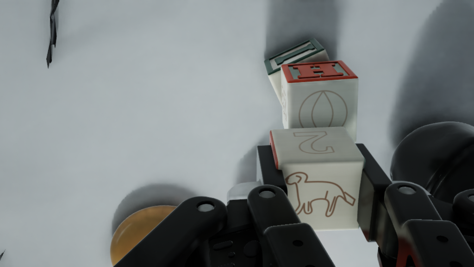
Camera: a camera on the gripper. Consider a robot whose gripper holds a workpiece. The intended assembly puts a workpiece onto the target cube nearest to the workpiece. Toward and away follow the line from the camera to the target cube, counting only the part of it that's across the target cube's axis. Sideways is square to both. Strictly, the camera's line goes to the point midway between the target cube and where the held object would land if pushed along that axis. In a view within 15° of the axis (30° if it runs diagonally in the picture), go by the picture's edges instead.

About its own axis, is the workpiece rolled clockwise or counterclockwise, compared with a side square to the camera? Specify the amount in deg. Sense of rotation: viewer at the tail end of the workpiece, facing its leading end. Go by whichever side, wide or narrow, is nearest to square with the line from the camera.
clockwise, 20 degrees
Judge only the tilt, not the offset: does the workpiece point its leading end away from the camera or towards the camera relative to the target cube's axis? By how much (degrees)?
0 degrees
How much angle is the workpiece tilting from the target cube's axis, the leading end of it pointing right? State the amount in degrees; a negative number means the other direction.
-1
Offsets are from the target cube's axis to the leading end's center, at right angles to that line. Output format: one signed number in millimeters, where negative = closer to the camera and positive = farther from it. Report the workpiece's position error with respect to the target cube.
12.0
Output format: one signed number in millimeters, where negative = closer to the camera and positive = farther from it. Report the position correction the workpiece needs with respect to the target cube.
-12.0
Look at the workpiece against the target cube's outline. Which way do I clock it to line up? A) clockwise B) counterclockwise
B
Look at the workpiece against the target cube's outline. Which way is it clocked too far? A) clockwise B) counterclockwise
A
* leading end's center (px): [306, 159]
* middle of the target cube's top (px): [323, 114]
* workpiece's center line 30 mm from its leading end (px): [320, 196]
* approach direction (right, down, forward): [0.00, -0.39, 0.92]
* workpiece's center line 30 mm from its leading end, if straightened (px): [319, 197]
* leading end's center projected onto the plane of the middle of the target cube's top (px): [302, 150]
